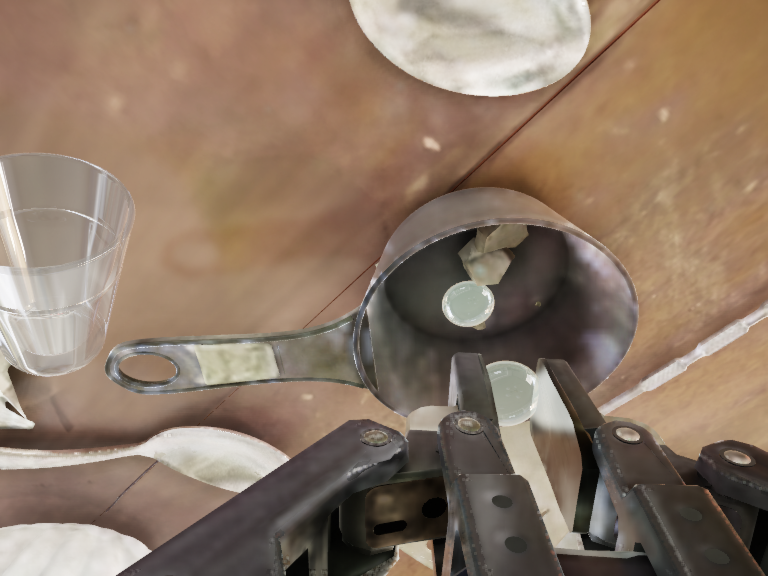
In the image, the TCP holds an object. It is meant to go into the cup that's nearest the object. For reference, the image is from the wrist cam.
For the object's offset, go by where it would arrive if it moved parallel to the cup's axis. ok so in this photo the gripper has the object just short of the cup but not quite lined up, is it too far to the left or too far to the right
too far to the left
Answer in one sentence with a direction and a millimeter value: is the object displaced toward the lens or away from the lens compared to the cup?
It is displaced 10.3 mm toward the lens.
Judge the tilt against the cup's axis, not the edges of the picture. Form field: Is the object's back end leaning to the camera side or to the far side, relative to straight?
The back end leans 10° to the camera side.
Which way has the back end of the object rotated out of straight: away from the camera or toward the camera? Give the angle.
Toward the camera, 10°
